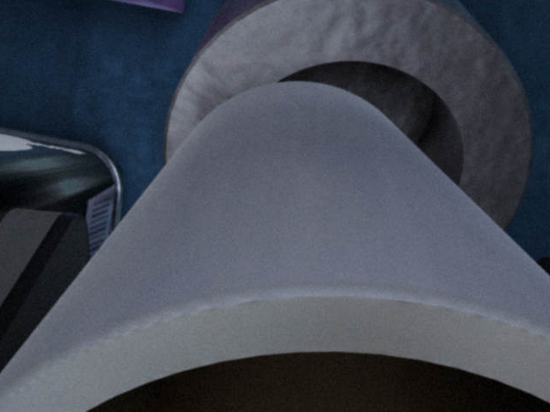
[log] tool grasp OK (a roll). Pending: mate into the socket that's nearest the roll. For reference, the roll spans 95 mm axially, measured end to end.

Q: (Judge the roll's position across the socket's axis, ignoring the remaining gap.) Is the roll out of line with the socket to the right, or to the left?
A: left

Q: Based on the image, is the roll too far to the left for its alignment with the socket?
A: Yes

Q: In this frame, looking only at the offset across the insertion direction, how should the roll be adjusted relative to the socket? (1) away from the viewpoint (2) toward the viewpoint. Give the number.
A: 1

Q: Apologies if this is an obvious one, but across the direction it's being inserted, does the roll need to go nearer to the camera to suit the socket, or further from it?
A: further

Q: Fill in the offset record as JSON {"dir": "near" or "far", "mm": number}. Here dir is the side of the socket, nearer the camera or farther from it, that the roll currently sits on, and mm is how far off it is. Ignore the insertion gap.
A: {"dir": "near", "mm": 3.1}

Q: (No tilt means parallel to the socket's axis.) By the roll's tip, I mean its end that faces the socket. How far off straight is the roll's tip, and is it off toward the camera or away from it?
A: 14°, away from the camera

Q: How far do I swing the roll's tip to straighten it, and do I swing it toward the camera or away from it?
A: 14°, toward the camera

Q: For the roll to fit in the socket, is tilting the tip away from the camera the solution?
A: No

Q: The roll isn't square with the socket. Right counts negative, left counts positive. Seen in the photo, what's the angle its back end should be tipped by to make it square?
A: 3°
